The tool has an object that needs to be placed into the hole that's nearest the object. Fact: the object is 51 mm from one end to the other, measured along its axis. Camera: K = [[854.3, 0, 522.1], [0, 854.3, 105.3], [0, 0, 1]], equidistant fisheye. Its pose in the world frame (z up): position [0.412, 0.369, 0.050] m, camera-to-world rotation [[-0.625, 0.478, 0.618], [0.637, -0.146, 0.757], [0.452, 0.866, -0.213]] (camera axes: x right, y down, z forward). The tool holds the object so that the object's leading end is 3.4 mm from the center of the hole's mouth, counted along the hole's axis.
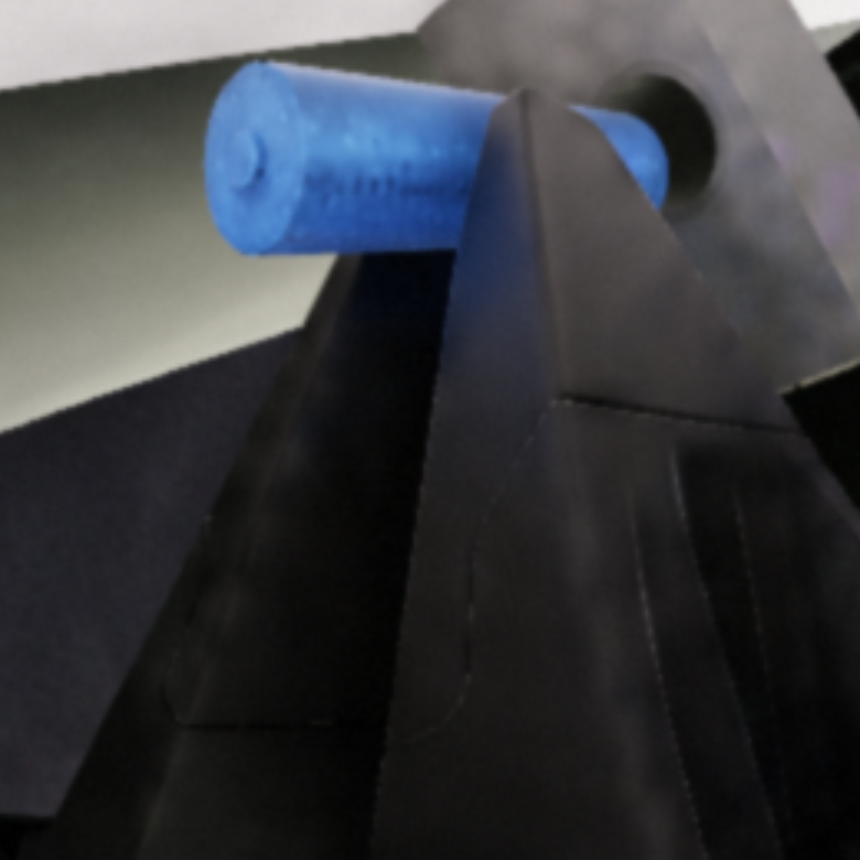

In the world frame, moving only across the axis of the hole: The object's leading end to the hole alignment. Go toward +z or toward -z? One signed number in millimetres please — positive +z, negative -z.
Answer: -1.3
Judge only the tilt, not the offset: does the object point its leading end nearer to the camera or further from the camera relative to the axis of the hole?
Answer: Further
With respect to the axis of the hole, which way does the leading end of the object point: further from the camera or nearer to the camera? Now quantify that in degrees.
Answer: Further, 5 degrees
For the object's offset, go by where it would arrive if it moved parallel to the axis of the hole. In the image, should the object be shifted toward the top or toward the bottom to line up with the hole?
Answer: Toward the top
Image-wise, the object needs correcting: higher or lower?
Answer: Higher
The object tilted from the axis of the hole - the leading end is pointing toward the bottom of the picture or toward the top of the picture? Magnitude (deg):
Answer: Down, 12 degrees
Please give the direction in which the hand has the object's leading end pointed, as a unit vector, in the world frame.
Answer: [0.12, 0.97, 0.20]
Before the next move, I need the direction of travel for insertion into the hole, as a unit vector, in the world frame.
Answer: [0.00, 1.00, 0.00]
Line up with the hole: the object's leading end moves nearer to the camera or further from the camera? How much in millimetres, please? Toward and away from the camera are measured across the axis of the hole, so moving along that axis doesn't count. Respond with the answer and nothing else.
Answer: Nearer, 4.1 mm
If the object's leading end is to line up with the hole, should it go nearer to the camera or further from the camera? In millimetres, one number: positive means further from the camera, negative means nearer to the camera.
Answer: -4.1
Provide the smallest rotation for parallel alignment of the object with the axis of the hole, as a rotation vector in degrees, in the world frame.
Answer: [-11, 0, 7]
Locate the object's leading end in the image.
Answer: [617, 175]
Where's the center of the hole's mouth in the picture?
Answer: [654, 143]
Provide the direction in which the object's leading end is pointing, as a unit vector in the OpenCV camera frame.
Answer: [0.63, 0.09, 0.77]
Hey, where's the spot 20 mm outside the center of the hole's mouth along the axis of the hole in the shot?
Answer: [550, 180]
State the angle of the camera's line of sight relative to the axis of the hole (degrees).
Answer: 33 degrees
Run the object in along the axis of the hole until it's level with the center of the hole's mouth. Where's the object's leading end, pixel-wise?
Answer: [633, 169]
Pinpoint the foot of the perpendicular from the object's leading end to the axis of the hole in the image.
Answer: [639, 149]
